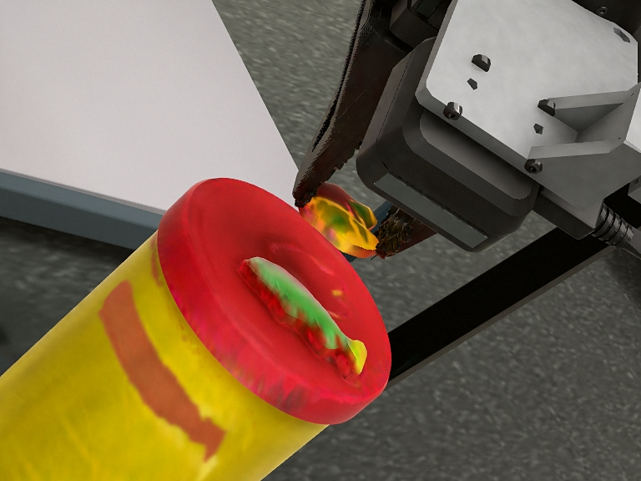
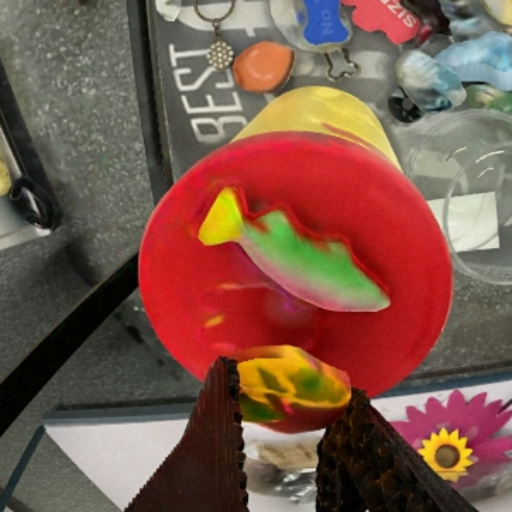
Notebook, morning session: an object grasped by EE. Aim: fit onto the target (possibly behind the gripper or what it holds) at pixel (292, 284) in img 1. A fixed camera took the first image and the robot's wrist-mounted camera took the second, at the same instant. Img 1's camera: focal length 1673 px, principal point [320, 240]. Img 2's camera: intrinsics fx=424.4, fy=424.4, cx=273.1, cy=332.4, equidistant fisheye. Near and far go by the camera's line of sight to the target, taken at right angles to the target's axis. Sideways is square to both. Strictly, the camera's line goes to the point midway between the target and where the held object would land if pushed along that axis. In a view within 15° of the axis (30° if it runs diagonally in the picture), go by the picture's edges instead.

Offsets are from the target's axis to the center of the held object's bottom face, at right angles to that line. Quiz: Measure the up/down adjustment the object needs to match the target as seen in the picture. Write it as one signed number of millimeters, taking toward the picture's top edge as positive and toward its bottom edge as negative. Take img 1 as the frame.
-5 mm
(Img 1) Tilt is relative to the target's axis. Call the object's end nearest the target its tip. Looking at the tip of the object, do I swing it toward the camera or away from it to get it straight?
Toward
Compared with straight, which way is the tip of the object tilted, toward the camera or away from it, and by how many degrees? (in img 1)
Away from the camera, 3°
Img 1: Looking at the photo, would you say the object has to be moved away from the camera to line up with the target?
No
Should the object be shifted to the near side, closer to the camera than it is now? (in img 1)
Yes
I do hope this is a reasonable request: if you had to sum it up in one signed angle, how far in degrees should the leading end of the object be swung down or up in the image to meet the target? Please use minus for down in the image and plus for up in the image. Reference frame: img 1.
+3°
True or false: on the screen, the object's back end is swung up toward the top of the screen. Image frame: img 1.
True
